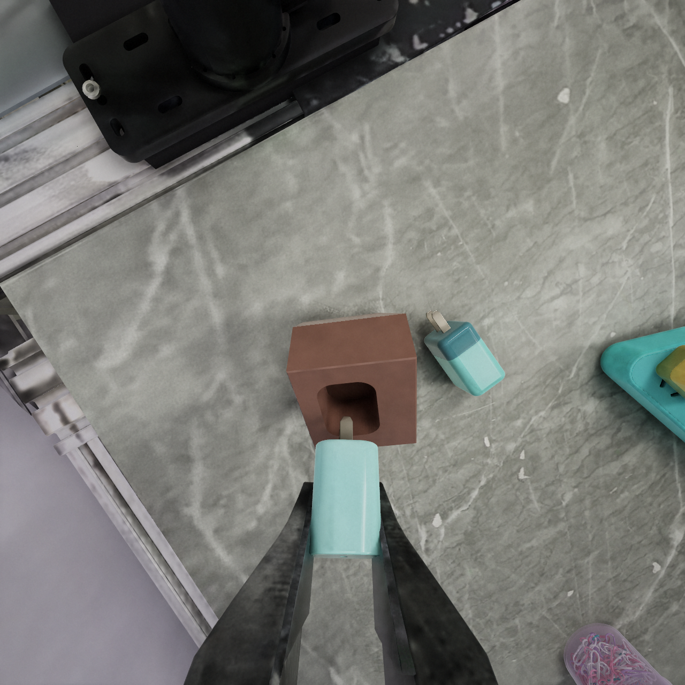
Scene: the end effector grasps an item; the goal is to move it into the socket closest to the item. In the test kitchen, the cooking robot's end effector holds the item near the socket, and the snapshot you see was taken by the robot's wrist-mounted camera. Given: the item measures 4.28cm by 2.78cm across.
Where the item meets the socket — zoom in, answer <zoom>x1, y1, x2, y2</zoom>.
<zoom>210, 310, 490, 590</zoom>
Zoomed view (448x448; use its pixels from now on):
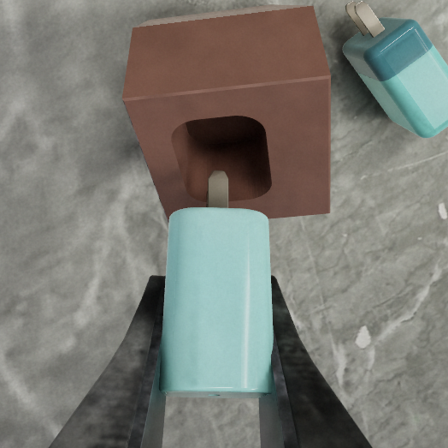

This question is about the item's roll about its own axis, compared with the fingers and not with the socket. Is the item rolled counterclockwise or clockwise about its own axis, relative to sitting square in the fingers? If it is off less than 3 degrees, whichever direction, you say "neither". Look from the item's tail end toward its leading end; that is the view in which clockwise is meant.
neither

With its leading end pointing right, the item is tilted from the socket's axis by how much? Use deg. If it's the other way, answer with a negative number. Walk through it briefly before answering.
Leading end at [217, 178]
50 mm back along its center line: [215, 359]
If it were straight, that would be at [221, 348]
The difference has a component of 7.4 px left
At about 3.9 px/mm, that's 7.4 / 3.9 = 1.9 mm
Its tail end leans asin(1.9 / 50) = 2° that way, so its leading end points right
=> 2

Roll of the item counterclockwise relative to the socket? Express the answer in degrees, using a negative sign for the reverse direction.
-11

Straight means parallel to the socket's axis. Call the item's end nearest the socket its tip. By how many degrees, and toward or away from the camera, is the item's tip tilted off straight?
14 degrees, toward the camera.

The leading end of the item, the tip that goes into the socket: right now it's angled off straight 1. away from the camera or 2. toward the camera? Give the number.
2

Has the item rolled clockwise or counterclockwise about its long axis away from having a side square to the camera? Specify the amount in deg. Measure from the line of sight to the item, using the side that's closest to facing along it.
clockwise, 3 degrees

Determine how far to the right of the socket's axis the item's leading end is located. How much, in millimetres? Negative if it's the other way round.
-2.2

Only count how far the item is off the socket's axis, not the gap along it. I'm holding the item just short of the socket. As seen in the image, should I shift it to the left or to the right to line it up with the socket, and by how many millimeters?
To the right, 2.2 mm

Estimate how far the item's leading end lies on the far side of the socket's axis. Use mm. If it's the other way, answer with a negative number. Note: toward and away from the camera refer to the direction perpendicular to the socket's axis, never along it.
2.5

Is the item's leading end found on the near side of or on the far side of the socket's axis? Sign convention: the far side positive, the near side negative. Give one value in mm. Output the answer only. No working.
2.5

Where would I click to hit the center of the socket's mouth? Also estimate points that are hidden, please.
[223, 163]

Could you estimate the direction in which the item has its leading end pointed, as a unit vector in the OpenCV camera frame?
[0.02, -0.83, 0.56]

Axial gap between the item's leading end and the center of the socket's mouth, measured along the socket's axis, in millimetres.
4.1 mm

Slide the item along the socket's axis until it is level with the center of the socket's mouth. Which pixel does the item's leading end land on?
[216, 167]

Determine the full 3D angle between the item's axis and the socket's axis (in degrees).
14 degrees

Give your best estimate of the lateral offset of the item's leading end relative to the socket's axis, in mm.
3.3 mm
